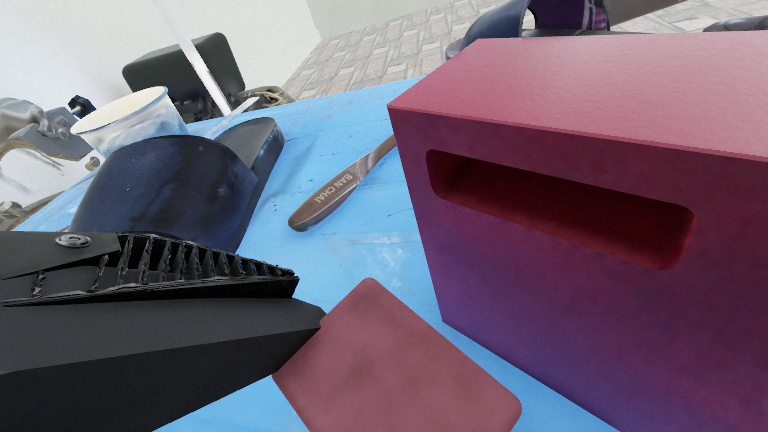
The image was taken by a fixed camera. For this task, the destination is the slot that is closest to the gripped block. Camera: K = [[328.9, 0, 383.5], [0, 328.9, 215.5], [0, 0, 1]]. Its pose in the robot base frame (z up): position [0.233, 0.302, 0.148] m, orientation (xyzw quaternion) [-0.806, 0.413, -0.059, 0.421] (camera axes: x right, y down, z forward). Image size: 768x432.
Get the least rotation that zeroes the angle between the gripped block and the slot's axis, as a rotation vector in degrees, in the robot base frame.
[0, 2, 4]
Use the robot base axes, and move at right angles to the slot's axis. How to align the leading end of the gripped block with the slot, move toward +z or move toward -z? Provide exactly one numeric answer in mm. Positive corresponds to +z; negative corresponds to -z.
30
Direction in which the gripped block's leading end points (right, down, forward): [0.69, -0.62, 0.37]
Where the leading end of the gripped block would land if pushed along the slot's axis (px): (489, 263)
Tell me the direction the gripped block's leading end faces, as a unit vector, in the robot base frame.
[1.00, -0.08, 0.04]
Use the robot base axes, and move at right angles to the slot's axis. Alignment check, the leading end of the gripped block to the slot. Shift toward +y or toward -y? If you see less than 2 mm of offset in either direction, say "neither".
-y
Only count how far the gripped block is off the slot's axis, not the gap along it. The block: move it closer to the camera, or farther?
Closer
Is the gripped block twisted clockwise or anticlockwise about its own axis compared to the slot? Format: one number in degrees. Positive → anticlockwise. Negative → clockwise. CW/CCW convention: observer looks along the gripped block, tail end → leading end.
-9
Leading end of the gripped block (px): (436, 333)
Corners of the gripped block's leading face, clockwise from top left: (368, 271), (527, 402), (519, 411), (375, 288)
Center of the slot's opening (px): (527, 201)
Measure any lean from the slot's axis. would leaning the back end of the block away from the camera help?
no
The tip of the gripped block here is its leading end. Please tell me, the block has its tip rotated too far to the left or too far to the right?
Too far to the right.
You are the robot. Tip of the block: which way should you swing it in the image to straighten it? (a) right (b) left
b
